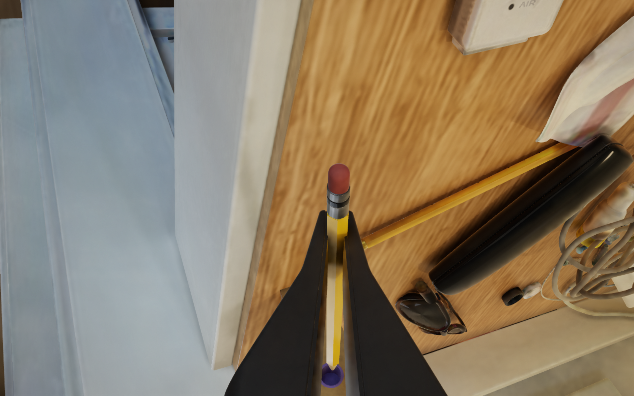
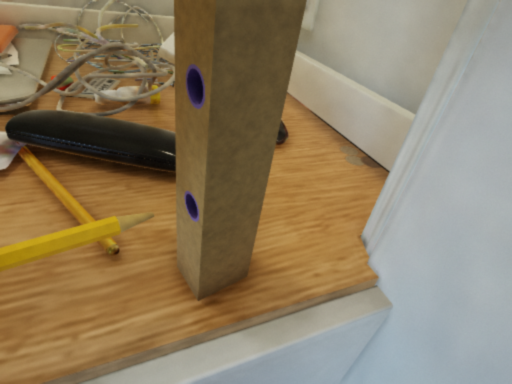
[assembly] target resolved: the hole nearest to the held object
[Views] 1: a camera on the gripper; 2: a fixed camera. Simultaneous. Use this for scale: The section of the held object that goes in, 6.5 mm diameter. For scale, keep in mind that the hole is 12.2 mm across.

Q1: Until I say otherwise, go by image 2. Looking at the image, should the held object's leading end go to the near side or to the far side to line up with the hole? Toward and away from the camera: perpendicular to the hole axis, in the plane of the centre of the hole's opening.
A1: Far side
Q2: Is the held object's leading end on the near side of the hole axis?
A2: Yes
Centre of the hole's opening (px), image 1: [330, 374]
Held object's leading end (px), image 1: [332, 368]
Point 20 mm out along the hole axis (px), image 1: [331, 362]
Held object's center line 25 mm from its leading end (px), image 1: [333, 353]
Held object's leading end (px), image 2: [153, 214]
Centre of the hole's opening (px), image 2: [191, 206]
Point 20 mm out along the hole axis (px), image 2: [149, 219]
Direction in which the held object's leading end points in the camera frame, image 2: [0.79, -0.25, 0.56]
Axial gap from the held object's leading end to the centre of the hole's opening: 18.0 mm
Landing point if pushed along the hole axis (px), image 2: [191, 202]
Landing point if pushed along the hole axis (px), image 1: [332, 379]
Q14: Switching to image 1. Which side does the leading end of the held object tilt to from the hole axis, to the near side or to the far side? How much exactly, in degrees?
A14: 2° to the far side
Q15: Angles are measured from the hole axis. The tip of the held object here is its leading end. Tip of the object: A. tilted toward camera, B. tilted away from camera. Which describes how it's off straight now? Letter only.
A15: B
